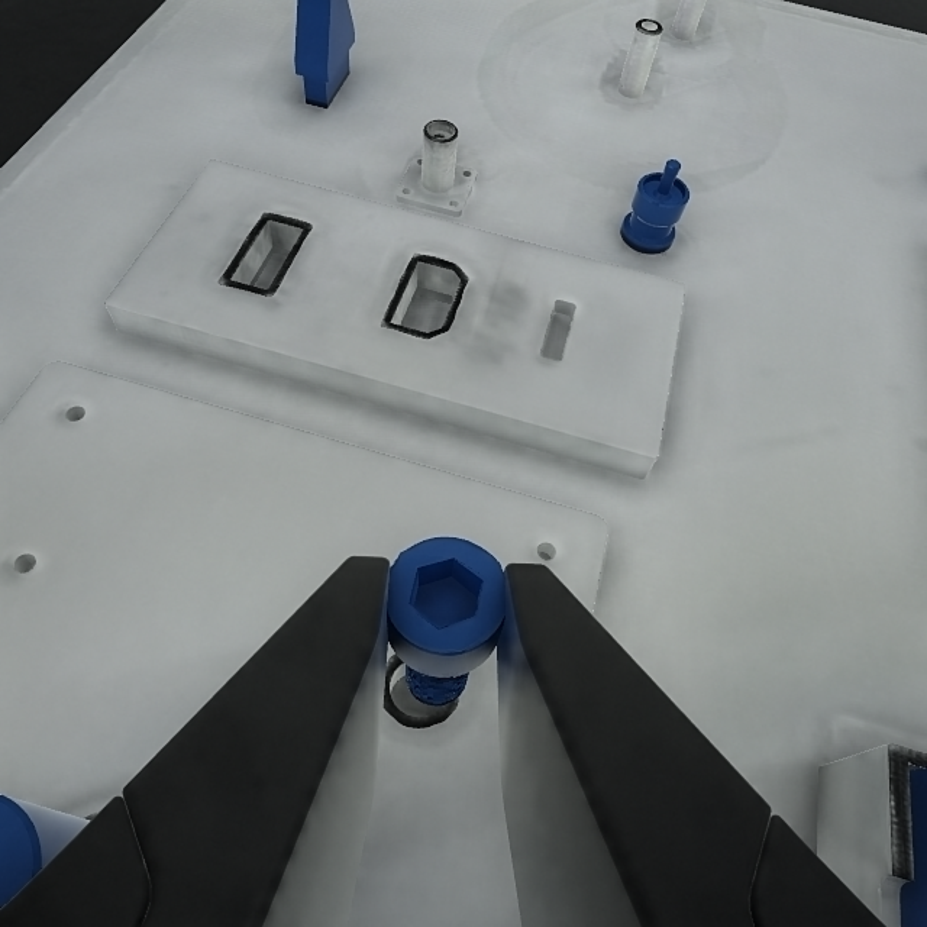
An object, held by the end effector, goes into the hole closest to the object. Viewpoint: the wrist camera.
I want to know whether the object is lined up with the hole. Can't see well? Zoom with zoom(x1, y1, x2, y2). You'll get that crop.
zoom(300, 530, 600, 830)
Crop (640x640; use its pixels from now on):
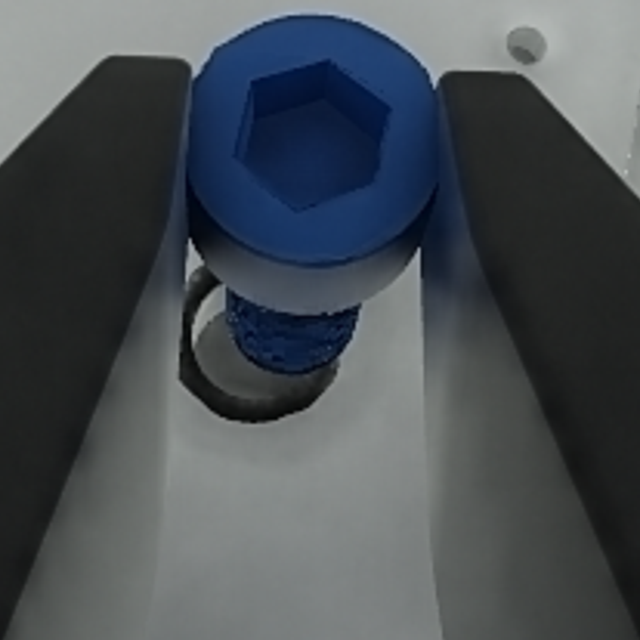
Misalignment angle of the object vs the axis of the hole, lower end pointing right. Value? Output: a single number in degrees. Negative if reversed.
1.3
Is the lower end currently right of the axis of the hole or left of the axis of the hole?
Right
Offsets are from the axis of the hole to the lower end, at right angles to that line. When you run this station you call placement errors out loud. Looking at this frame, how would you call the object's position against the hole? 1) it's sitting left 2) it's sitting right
2
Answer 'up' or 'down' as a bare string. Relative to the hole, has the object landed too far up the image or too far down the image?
down
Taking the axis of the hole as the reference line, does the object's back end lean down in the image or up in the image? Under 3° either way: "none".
none
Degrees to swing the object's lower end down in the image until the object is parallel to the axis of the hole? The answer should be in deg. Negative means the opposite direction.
-1.3
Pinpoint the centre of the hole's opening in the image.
[254, 334]
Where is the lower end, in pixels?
[292, 310]
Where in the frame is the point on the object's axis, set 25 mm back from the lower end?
[310, 154]
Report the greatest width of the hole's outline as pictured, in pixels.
128 px
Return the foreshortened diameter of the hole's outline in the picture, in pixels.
124 px
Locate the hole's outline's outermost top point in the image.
[256, 271]
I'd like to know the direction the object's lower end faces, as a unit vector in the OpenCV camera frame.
[-0.07, 0.54, 0.84]
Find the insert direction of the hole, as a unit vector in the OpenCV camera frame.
[-0.09, 0.52, 0.85]
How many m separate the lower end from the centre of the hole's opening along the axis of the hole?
Can't tell exactly from nearly end-on: probably 0.011 to 0.024 m. A look from the side would help.
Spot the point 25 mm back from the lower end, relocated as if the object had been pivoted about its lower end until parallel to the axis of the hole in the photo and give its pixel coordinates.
[322, 166]
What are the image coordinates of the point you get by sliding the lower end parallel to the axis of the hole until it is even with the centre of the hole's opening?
[274, 392]
